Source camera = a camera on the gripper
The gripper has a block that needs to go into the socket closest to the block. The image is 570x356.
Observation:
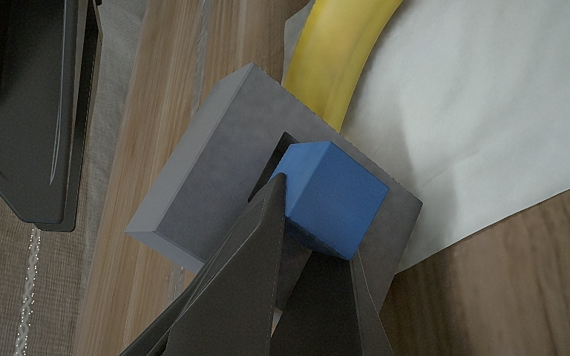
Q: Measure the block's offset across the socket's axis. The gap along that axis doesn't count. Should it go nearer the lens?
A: No

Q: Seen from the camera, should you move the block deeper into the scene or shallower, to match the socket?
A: Deeper

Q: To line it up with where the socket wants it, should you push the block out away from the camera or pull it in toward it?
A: Push out

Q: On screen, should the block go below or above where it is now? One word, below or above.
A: above

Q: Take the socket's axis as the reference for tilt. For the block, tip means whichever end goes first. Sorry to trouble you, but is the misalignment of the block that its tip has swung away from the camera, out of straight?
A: Yes

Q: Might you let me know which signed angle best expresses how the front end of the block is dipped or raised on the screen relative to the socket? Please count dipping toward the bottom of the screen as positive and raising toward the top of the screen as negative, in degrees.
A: -5.6°

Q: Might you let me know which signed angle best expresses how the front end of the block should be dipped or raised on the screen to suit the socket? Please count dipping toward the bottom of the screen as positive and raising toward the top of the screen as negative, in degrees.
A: +5.6°

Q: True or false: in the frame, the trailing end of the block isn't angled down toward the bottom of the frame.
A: False
